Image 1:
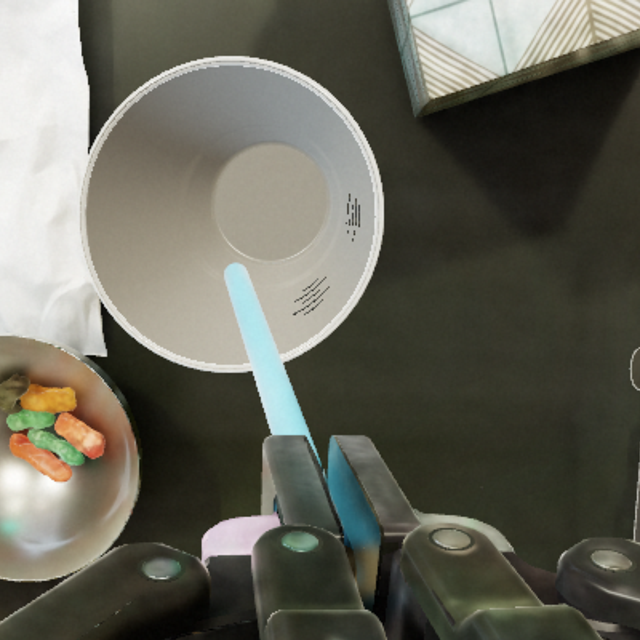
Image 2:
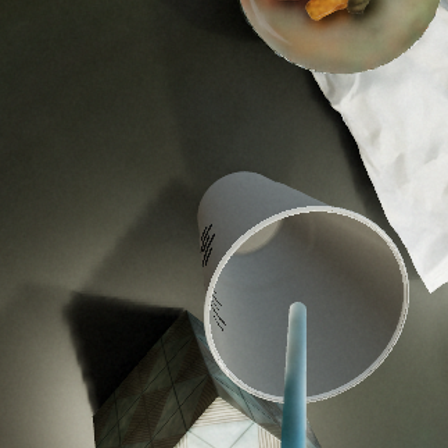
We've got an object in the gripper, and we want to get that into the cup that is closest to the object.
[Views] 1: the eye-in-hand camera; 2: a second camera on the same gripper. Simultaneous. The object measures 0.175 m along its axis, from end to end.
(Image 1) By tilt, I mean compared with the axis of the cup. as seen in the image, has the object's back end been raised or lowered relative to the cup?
it's been lowered.
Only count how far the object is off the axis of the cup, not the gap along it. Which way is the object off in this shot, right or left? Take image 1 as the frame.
It's off to the right.
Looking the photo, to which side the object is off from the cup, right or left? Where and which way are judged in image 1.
Right
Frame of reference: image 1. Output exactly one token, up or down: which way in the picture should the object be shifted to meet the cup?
up
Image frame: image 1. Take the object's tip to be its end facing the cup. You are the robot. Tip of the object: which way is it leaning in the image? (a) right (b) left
b
